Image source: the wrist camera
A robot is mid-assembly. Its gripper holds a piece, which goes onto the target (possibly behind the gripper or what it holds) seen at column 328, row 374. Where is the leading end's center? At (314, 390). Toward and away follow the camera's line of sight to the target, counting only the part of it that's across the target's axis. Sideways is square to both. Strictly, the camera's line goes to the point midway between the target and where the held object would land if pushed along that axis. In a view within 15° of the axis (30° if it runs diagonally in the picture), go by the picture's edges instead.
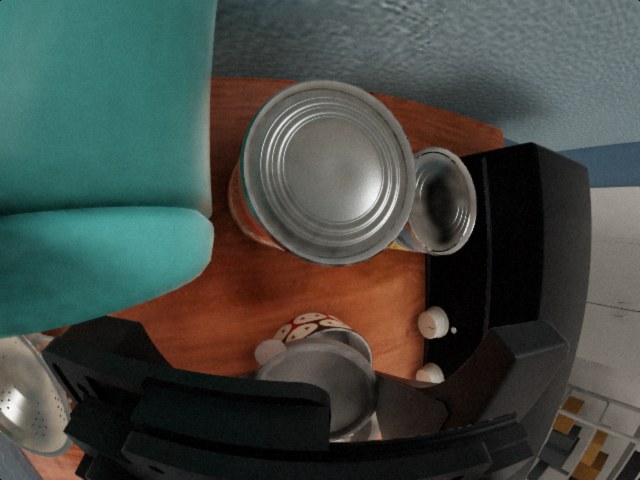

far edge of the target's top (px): (350, 402)
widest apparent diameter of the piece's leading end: 122 px
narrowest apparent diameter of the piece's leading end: 97 px
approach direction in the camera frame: [-0.37, -0.05, 0.93]
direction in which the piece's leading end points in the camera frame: [0.01, -0.05, 1.00]
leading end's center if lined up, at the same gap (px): (339, 387)
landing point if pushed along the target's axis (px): (305, 377)

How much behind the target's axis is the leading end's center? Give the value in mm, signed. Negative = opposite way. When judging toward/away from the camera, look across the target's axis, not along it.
-8.5

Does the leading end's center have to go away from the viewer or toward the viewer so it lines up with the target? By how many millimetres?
8.5 mm away

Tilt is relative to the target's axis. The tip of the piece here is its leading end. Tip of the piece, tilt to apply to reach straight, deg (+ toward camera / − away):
12°

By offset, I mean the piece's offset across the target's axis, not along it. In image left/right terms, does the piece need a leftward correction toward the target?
No

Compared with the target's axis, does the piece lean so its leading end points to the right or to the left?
right
